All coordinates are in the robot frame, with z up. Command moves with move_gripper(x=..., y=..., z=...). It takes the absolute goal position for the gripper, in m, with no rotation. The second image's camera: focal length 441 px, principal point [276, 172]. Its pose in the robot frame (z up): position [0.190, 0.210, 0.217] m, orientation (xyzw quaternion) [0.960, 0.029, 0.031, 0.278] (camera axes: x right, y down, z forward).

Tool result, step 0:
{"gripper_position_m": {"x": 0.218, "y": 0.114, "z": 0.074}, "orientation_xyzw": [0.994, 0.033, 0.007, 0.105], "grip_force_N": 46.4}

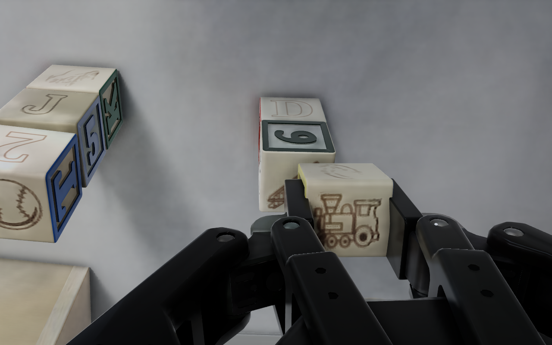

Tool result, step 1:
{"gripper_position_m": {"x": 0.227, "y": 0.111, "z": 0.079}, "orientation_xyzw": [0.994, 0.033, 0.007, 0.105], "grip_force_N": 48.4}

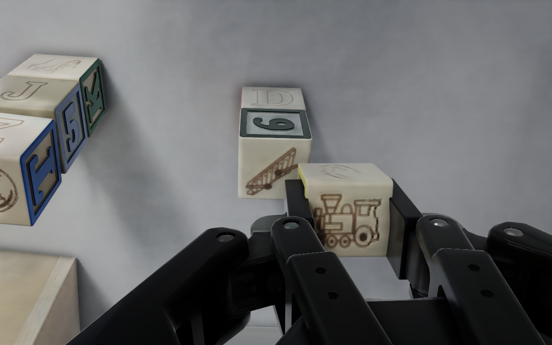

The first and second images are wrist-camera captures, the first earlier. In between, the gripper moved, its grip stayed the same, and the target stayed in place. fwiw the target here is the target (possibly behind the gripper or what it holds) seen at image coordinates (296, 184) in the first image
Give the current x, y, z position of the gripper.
{"x": 0.227, "y": 0.111, "z": 0.079}
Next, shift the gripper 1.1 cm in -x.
move_gripper(x=0.216, y=0.111, z=0.079)
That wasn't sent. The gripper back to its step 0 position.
move_gripper(x=0.218, y=0.114, z=0.074)
